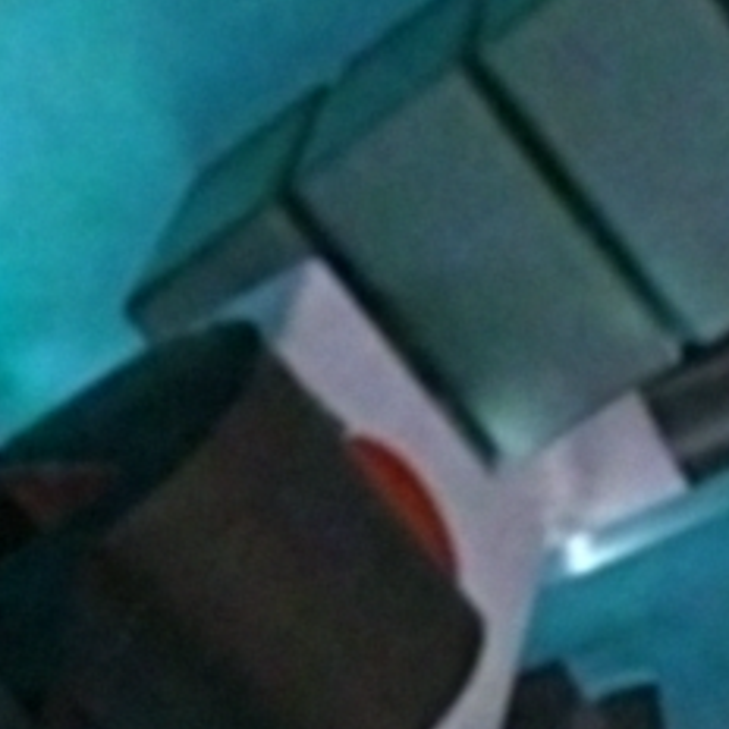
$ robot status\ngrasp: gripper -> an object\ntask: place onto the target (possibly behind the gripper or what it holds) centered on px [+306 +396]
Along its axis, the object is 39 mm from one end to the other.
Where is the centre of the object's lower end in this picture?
x=347, y=449
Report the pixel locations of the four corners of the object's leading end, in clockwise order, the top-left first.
x=141, y=351, x=317, y=250, x=551, y=547, x=373, y=627
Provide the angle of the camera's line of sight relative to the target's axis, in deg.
26 degrees
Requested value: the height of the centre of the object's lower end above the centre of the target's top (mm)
17 mm
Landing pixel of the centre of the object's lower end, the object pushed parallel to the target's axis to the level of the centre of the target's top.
x=368, y=374
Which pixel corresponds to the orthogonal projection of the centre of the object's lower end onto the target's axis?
x=281, y=472
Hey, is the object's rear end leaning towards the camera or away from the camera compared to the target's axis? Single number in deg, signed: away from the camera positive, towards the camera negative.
10
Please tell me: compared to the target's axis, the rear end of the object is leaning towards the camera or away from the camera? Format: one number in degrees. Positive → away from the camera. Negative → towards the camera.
10
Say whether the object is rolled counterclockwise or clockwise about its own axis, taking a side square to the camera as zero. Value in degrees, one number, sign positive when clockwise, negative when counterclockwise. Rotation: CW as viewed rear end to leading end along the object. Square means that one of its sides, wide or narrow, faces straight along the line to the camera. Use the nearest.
35
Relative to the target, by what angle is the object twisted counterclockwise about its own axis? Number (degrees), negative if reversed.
-3
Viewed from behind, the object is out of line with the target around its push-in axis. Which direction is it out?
Clockwise
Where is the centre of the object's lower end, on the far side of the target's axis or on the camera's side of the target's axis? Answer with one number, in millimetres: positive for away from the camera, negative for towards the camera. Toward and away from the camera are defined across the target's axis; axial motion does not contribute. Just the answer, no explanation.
-4
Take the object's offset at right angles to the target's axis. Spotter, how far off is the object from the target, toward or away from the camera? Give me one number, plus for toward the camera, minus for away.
+4 mm
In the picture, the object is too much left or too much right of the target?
Too much right
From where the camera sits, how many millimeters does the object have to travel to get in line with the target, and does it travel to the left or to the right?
5 mm, to the left
